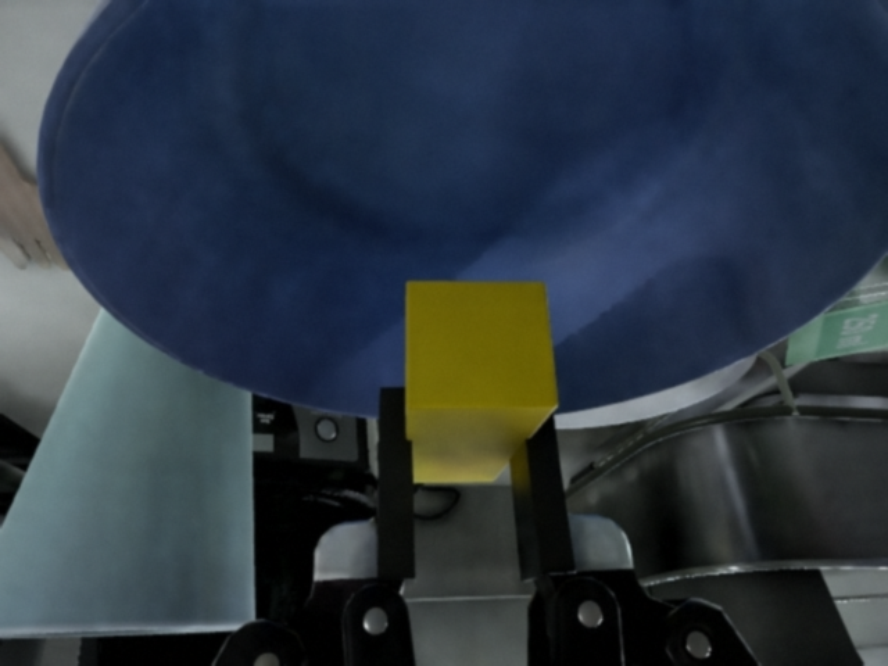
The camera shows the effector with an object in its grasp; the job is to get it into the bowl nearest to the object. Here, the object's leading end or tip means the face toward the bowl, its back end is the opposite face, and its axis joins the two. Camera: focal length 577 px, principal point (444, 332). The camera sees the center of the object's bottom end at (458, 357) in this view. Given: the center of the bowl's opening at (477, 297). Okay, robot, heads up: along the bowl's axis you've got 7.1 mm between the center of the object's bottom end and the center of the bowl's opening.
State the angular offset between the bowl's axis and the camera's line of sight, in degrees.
59°

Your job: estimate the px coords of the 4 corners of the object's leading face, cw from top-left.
(406, 279), (546, 280), (489, 403), (406, 403)

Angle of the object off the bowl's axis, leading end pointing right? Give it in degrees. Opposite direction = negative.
1

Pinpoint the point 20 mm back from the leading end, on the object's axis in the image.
(461, 437)

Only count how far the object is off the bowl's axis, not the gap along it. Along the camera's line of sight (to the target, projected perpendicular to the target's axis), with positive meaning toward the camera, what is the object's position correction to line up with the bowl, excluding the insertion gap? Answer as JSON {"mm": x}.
{"mm": 16.3}

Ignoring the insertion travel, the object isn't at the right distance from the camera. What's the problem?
It's too far from the camera.

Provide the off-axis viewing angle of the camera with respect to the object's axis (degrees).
69°

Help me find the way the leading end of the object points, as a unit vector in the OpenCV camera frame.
[-0.02, -0.92, 0.39]

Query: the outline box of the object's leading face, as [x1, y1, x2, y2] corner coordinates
[406, 279, 546, 403]

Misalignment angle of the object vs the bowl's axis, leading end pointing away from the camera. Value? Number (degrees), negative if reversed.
-4

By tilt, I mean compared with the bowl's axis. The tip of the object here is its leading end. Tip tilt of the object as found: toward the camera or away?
As found, the tip is tilted 4° toward the camera.

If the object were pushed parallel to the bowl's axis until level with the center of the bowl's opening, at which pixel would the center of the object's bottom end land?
(457, 332)

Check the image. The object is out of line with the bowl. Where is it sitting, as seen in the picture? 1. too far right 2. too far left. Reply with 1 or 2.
2

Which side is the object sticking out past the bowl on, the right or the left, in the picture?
left
